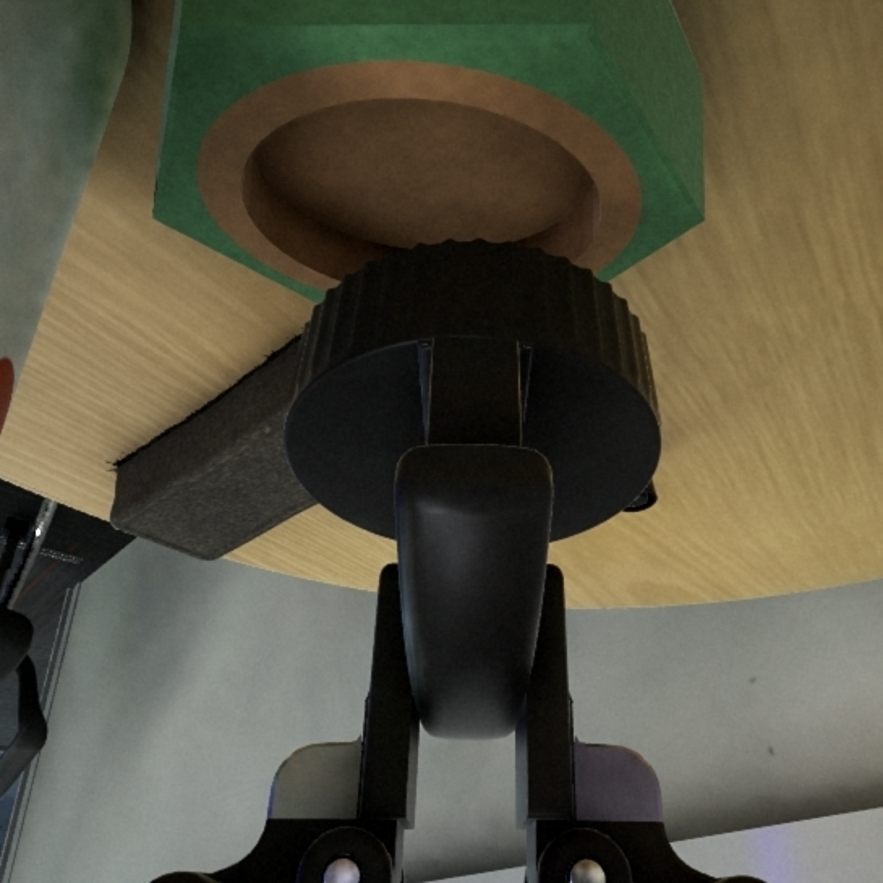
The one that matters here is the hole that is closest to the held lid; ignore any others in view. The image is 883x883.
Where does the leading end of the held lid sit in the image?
(474, 379)

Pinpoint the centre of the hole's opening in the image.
(425, 222)

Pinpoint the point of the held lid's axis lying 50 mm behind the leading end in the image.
(470, 614)

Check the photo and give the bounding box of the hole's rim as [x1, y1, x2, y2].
[241, 98, 601, 298]

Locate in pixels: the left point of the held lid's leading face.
(300, 371)

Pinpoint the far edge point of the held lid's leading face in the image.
(466, 473)

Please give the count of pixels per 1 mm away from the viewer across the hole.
2.7

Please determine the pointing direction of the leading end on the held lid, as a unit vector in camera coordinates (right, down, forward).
[0.00, -0.86, 0.50]

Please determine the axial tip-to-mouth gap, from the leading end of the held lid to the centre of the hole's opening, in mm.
32 mm

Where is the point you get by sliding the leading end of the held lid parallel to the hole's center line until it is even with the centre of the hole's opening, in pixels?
(478, 231)

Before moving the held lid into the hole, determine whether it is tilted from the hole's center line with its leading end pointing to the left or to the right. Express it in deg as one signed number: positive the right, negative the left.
0

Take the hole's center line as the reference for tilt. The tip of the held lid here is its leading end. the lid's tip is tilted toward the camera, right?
no

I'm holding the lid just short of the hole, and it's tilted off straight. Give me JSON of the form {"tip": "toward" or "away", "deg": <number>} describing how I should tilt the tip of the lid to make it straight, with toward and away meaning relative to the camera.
{"tip": "toward", "deg": 22}

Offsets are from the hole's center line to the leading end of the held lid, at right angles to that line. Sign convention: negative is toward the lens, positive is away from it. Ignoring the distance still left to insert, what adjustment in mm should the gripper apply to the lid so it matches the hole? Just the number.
-2

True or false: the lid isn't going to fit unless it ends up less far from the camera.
True

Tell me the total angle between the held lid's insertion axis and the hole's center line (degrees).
22°
